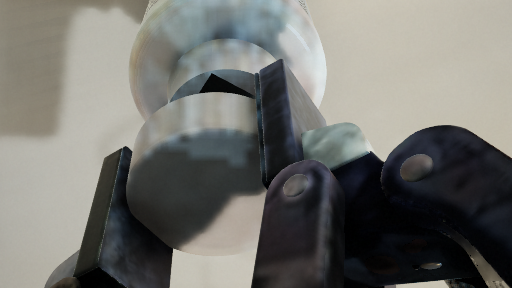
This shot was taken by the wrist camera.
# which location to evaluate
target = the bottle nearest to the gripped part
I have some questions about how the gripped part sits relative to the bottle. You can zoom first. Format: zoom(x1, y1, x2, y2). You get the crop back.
zoom(90, 30, 330, 270)
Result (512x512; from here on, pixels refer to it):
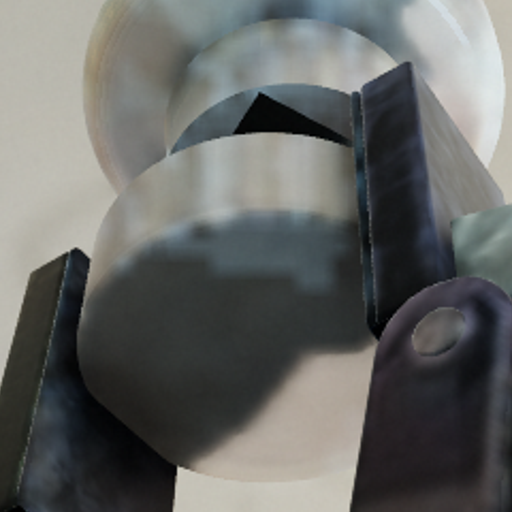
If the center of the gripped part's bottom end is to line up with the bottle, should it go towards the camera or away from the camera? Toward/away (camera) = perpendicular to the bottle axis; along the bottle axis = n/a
towards
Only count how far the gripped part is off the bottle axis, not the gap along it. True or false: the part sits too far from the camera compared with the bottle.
True
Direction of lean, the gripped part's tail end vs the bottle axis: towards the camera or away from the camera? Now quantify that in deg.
5 degrees away
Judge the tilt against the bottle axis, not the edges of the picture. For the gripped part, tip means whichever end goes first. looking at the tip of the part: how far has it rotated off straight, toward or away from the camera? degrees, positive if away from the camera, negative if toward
-5°
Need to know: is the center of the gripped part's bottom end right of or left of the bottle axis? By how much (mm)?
2 mm left
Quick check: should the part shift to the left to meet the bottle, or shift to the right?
It should shift to the right.
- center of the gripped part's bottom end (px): (271, 280)
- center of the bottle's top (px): (293, 202)
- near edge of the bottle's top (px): (297, 81)
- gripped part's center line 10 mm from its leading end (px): (270, 343)
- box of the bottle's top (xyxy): [160, 83, 426, 308]
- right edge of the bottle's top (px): (427, 206)
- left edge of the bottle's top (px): (158, 199)
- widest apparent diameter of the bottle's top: 266 px
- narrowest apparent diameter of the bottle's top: 223 px
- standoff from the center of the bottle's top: 10 mm
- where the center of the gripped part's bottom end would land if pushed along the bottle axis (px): (272, 228)
